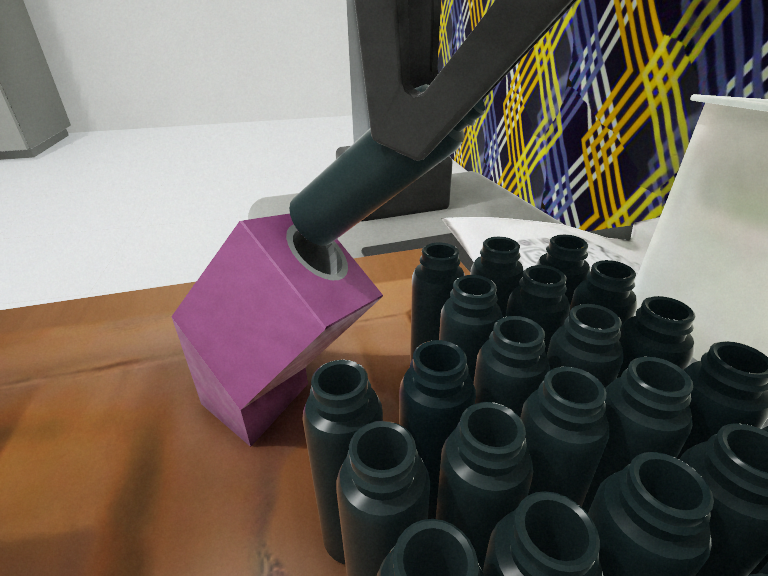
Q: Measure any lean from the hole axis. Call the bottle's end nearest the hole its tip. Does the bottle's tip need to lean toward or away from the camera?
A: It needs to lean toward the camera.
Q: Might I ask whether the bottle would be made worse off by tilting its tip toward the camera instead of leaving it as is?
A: No
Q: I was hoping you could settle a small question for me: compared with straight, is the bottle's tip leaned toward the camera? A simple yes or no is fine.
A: No
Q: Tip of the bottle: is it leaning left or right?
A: Left.
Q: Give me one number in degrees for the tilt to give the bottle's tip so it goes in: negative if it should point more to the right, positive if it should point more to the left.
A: -9°
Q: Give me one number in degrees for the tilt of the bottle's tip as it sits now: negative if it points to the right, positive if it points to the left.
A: +9°
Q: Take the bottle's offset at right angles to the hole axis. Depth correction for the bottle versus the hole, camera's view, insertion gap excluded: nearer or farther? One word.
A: nearer
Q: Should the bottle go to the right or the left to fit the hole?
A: It should go to the right.
